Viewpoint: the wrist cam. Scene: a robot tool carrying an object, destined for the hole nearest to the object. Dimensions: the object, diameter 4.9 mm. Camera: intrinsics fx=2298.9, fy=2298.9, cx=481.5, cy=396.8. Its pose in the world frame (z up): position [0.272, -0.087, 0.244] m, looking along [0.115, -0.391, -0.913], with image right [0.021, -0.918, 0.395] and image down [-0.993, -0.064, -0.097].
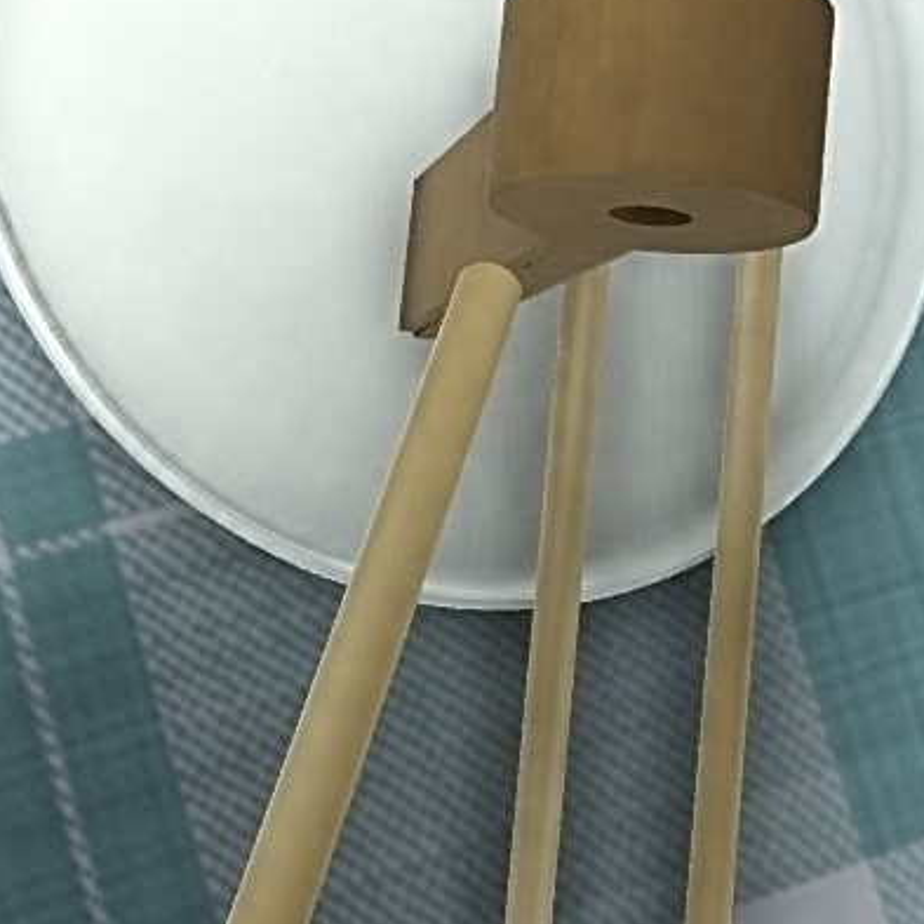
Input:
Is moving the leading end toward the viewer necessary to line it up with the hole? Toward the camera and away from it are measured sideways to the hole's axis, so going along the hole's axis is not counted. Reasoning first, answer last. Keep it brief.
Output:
Leading end at x=492, y=278, hole at x=650, y=216
Gap along the axis ≈ 9.0 mm
Pushed straight in, it lands at x=504, y=164
Its miss has a component of 37.7 px toward the viewer
Scale that way ≈ 2.99 px/mm
Offset = 37.7 / 2.99 = 12.6 mm
Final answer: No
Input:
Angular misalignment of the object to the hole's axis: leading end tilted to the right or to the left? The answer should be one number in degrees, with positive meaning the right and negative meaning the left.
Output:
10
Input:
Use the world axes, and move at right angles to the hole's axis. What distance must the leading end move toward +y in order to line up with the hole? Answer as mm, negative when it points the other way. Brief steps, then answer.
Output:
Move to the right ≈ 12.0 mm, along [-0.08, -0.91, 0.41]
Move away from the viewer ≈ 12.6 mm, along [-0.04, -0.41, -0.91]
y: 12.0 × -0.91 + 12.6 × -0.41 = -16.1 mm
Final answer: -16.1
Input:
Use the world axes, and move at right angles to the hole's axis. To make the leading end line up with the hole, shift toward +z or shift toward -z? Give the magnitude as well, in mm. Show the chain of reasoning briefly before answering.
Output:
Move to the right ≈ 12.0 mm, along [-0.08, -0.91, 0.41]
Move away from the viewer ≈ 12.6 mm, along [-0.04, -0.41, -0.91]
z: 12.0 × 0.41 + 12.6 × -0.91 = -6.5 mm
Final answer: 6.5 mm -z
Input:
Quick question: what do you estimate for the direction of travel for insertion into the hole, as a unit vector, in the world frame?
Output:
[1.00, -0.09, 0.00]
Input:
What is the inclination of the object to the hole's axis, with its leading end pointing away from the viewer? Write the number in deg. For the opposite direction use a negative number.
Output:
24
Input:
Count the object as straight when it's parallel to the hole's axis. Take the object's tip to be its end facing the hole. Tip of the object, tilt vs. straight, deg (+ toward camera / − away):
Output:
-24°
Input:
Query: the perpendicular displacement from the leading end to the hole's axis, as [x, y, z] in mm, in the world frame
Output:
[-1.4, -16.1, -6.5]
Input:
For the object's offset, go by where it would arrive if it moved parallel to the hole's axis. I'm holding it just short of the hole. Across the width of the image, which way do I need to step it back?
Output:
To the right.
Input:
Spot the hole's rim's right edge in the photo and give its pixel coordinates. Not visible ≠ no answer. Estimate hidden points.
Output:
x=692, y=220
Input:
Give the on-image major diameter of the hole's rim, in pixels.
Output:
84
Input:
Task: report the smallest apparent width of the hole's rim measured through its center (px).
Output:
19
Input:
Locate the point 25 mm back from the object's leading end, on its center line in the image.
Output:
x=397, y=552
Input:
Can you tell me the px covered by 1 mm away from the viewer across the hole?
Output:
2.8
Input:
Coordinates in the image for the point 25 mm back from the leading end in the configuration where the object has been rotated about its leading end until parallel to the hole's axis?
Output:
x=459, y=602
